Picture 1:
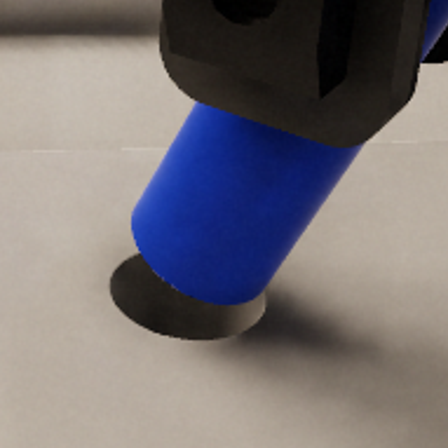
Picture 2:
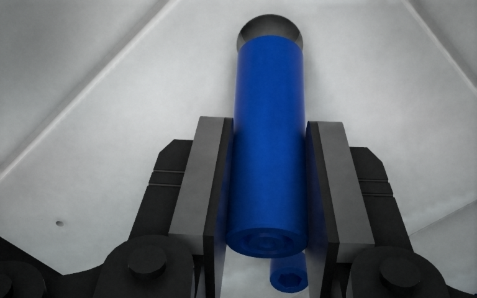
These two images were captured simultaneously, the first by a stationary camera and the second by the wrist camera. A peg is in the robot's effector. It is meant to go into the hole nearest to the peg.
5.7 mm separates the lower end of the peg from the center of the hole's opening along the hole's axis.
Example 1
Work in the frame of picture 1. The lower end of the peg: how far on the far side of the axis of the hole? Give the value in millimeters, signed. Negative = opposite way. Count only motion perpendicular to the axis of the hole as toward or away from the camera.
0.0
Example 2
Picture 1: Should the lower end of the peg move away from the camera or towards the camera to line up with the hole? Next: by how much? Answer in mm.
0.0 mm
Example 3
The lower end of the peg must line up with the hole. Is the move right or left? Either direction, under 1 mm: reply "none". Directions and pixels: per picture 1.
none
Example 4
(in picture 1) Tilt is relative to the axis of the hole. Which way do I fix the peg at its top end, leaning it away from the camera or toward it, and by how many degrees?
Away from the camera, 9°
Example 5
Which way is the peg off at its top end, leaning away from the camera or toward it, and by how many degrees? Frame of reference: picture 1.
Toward the camera, 9°
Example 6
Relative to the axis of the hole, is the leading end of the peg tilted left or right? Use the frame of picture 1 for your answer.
Left
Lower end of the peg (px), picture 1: [199, 247]
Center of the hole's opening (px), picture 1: [187, 290]
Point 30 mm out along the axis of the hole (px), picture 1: [221, 40]
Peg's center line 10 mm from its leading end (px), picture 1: [240, 183]
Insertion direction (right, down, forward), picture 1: [-0.10, 0.91, 0.41]
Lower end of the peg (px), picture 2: [270, 58]
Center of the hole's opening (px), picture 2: [269, 46]
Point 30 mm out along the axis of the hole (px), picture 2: [267, 107]
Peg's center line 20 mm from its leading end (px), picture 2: [268, 123]
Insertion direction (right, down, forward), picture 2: [0.06, -0.58, 0.81]
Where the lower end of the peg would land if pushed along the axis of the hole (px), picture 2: [270, 48]
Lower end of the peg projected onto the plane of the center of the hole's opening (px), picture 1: [193, 291]
